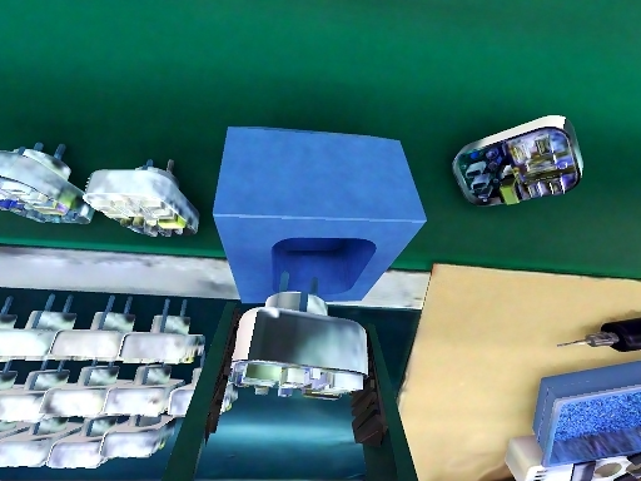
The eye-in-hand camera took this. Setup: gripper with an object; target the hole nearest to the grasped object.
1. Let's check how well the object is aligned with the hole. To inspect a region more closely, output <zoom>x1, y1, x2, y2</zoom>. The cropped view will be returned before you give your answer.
<zoom>220, 190, 490, 460</zoom>
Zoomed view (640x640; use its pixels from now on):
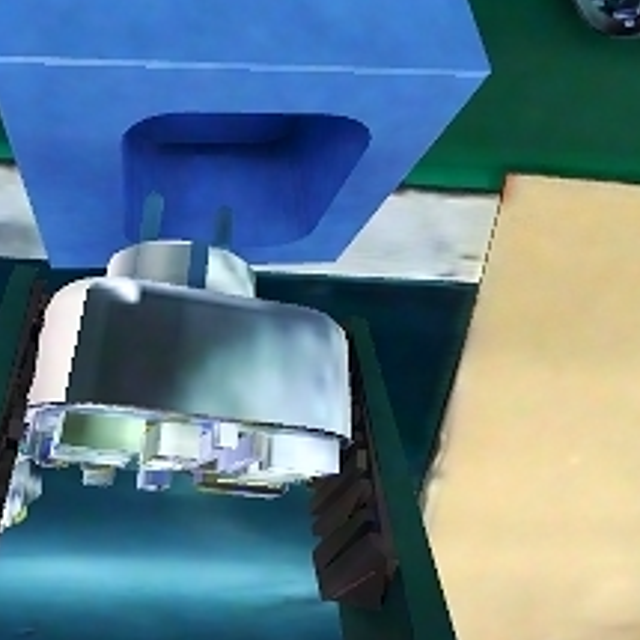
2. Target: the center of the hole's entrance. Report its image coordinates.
(232, 194)
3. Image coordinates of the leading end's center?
(190, 200)
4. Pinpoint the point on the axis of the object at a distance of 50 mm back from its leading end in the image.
(167, 404)
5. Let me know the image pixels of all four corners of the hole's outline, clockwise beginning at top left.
(119, 110), (388, 115), (303, 246), (123, 249)
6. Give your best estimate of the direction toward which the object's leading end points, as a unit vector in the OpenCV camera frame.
[0.06, -0.81, 0.58]
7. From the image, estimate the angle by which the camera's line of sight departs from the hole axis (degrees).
65°
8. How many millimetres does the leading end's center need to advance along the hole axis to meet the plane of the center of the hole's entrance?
2 mm
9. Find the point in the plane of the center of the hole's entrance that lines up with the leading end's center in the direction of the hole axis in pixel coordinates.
(190, 194)
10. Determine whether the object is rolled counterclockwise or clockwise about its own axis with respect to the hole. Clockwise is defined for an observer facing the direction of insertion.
clockwise
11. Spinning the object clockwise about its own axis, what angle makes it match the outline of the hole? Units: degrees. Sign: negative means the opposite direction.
-9
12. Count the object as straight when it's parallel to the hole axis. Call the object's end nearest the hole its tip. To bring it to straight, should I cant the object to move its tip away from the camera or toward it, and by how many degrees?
Tip toward the camera, 4°
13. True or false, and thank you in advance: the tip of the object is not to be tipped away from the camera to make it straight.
True
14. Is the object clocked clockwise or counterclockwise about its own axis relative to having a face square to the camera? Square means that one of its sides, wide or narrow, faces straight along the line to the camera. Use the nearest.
clockwise
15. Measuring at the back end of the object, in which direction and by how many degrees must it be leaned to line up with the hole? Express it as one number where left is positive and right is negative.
-7°
